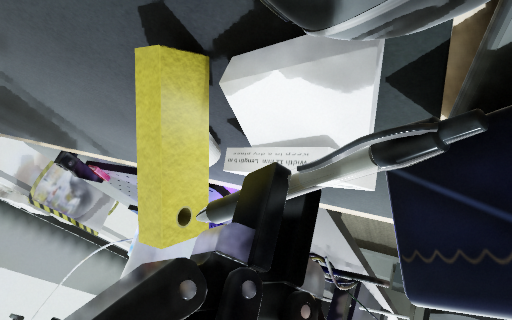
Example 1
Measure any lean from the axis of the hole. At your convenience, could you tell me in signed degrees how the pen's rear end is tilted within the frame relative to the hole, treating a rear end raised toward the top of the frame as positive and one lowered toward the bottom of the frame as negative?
+14°
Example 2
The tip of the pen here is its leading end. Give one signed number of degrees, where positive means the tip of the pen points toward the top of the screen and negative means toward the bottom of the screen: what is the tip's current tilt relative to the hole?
-14
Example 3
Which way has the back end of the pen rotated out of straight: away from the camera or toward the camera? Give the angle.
Toward the camera, 23°
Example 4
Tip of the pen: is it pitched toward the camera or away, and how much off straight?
Away, 23°
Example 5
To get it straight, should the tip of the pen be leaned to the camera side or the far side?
Lean it 23° to the camera side.
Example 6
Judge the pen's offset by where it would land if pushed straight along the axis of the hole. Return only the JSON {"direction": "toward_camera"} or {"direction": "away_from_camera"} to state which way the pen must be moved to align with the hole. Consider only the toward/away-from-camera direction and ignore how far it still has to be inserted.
{"direction": "toward_camera"}
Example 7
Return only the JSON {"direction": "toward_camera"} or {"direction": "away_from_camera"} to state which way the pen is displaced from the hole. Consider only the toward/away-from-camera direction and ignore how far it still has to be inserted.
{"direction": "away_from_camera"}
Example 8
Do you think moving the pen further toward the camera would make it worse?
No
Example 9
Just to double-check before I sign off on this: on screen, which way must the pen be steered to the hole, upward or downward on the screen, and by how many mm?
Downward, 1.3 mm
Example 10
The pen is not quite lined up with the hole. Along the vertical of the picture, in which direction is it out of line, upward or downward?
Upward
